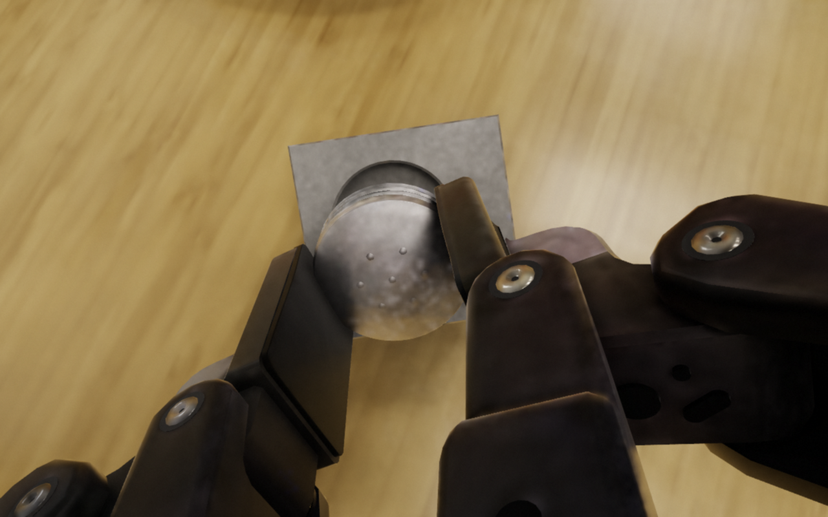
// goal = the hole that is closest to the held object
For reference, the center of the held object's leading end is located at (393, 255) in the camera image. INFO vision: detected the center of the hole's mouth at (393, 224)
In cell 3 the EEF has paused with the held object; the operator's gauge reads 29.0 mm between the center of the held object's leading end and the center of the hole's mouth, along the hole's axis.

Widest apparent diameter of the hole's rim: 128 px
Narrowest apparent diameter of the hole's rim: 126 px
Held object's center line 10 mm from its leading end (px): (392, 278)
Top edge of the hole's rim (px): (393, 160)
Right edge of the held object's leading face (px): (468, 255)
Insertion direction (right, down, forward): [-0.04, -0.08, 1.00]
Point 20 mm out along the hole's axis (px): (394, 226)
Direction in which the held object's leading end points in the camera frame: [-0.02, -0.42, 0.91]
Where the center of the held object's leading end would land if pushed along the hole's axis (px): (393, 246)
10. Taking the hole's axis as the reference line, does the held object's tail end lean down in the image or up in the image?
Down
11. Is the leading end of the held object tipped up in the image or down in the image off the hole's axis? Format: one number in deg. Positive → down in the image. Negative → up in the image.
-20
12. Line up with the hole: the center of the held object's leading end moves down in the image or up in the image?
Up
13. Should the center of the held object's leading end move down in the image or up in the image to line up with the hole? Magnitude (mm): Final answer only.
Up, 5.6 mm
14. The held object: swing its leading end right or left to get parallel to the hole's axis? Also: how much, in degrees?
Left, 1 degree
